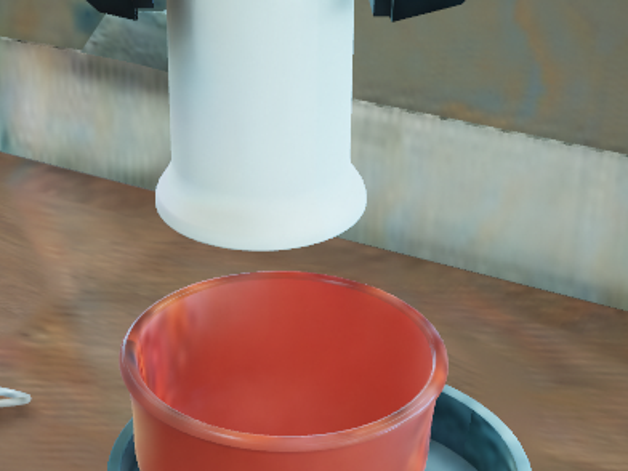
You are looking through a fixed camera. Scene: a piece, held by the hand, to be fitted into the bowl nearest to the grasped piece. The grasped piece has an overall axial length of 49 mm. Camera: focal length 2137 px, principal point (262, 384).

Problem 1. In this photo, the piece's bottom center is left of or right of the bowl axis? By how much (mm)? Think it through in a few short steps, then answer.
Bottom at (260, 201), bowl at (283, 350)
Gap along the axis ≈ 21.6 mm
Pushed straight in, it lands at (258, 333)
Its miss has a component of 25.8 px left
Scale that way ≈ 6.94 px/mm
Offset = 25.8 / 6.94 = 3.7 mm
=> 3.7 mm left

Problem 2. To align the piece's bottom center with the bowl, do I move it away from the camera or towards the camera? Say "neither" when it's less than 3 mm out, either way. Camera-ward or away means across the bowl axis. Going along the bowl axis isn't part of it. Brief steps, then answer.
Bottom at (260, 201), bowl at (283, 350)
Gap along the axis ≈ 21.6 mm
Pushed straight in, it lands at (258, 333)
Its miss has a component of 16.0 px away from the camera
Scale that way ≈ 3.66 px/mm
Offset = 16.0 / 3.66 = 4.4 mm
=> towards

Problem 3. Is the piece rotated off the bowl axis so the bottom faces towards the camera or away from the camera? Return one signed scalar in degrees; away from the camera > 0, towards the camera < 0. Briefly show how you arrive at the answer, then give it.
If it were straight, the piece would be seen about 62° from end-on
It's seen about 63° from end-on
Its top leans 63 - 62 = 1° away from the camera, so its bottom points towards the camera
=> -1

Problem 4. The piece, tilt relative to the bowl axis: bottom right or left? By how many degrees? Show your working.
Bottom at (260, 201)
20 mm back along its center line: (260, 68)
If it were straight, that would be at (263, 69)
The difference has a component of 2.8 px left
At about 7.44 px/mm, that's 2.8 / 7.44 = 0.4 mm
Its top leans asin(0.4 / 20) = 1° that way, so its bottom points right
=> 1° right

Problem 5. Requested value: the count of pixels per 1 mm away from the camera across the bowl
3.7

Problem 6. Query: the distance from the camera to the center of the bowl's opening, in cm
30.6 cm

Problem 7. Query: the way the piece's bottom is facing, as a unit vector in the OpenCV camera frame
[0.00, 0.85, 0.53]

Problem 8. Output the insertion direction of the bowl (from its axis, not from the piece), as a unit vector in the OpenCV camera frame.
[-0.02, 0.84, 0.54]

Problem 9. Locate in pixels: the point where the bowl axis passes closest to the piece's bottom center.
(287, 217)
